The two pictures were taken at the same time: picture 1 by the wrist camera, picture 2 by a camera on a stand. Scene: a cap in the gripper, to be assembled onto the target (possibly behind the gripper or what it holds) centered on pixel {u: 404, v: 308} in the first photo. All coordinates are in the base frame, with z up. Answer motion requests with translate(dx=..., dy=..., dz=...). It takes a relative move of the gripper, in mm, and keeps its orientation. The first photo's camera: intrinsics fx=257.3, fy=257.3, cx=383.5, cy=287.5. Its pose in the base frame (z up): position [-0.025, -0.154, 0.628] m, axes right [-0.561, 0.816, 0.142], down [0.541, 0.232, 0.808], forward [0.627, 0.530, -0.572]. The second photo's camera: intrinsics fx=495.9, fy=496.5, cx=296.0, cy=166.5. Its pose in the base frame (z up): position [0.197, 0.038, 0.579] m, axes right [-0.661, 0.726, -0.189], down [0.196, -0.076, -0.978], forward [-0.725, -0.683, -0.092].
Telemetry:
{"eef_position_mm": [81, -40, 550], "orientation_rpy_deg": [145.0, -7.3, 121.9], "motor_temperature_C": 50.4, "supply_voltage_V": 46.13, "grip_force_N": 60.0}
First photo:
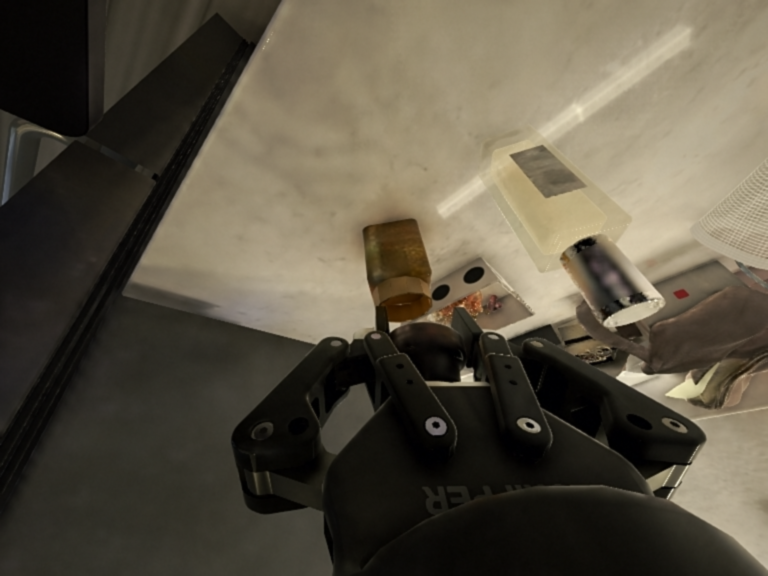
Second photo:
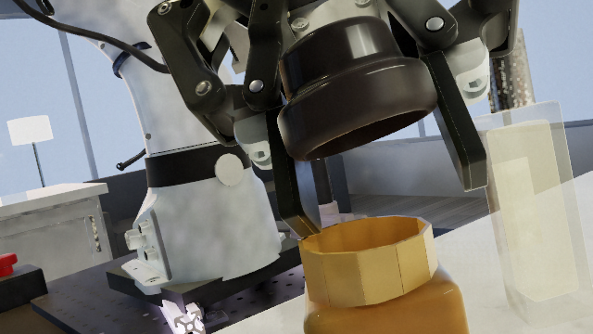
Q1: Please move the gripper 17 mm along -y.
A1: translate(dx=0, dy=-17, dz=0)
